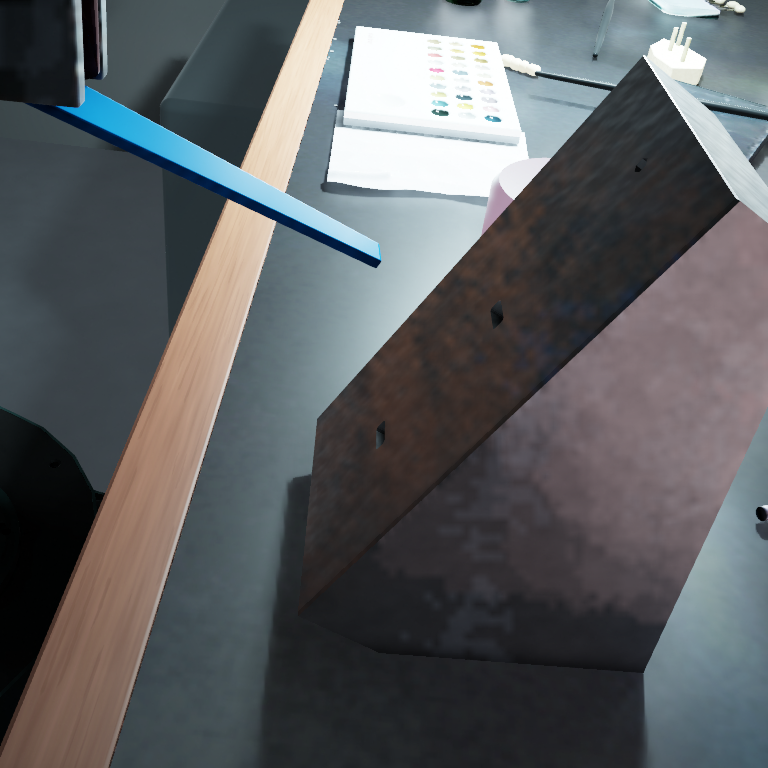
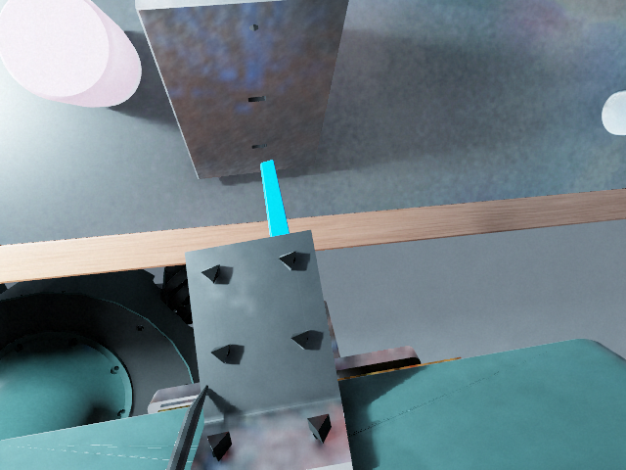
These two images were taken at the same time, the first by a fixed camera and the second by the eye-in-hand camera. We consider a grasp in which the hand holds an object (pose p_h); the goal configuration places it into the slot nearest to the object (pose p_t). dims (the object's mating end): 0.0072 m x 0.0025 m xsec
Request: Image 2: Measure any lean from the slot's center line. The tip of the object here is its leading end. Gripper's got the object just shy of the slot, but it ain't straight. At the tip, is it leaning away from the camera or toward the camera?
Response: Toward
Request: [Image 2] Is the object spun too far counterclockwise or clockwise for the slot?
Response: Clockwise
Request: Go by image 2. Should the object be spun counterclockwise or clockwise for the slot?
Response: Counterclockwise
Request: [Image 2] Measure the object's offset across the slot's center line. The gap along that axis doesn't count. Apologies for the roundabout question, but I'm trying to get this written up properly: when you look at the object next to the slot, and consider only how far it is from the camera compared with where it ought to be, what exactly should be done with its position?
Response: Move it closer to the camera
